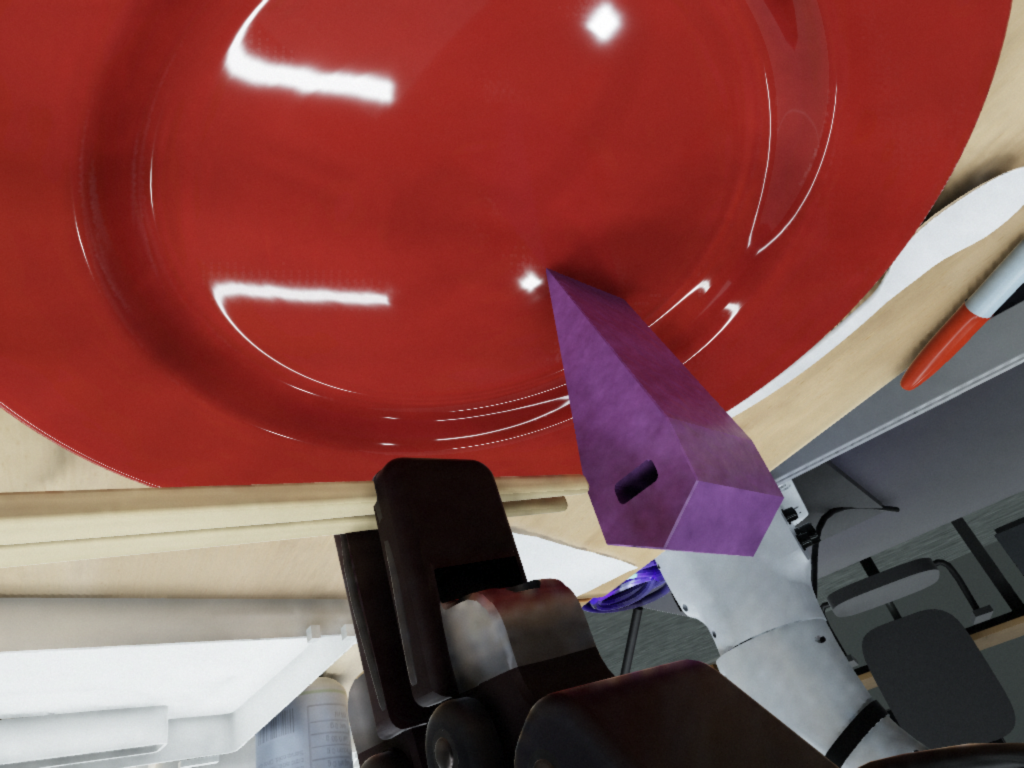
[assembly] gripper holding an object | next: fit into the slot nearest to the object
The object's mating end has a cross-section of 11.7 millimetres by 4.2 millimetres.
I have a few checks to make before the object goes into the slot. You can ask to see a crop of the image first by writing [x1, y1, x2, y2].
[490, 380, 710, 600]
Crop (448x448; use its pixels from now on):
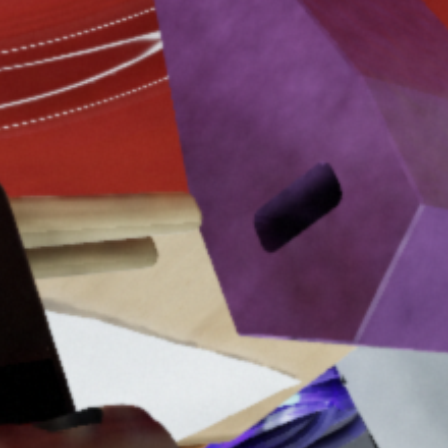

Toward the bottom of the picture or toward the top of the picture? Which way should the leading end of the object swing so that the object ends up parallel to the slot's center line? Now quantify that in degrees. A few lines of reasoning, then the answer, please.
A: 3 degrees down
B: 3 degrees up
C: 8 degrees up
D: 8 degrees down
Leading end at (167, 230)
10 mm back along its center line: (100, 234)
If it were straight, that would be at (98, 220)
The difference has a component of 14.1 px toward the bottom of the picture
At about 9.76 px/mm, that's 14.1 / 9.76 = 1.4 mm
Its tail end leans asin(1.4 / 10) = 8° that way, so its leading end points toward the top of the picture
=> D

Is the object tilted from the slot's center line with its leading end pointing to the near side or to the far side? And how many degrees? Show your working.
If it were straight, the object would be seen about 46° from end-on
It's seen about 44° from end-on
Its tail end leans 46 - 44 = 2° to the near side, so its leading end points to the far side
=> 2 degrees to the far side

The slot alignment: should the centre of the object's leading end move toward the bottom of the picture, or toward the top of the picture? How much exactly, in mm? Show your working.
Leading end at (167, 230), slot at (296, 207)
Gap along the axis ≈ 18.7 mm
Pushed straight in, it lands at (281, 247)
Its miss has a component of 41.4 px toward the bottom of the picture
Scale that way ≈ 8.65 px/mm
Offset = 41.4 / 8.65 = 4.8 mm
=> 4.8 mm up

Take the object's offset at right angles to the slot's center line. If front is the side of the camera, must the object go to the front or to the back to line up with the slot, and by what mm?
To the front, 1.4 mm.

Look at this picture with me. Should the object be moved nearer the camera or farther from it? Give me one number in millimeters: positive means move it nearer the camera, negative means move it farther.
+1.4 mm

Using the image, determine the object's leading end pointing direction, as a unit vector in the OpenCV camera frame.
[0.75, 0.06, 0.65]
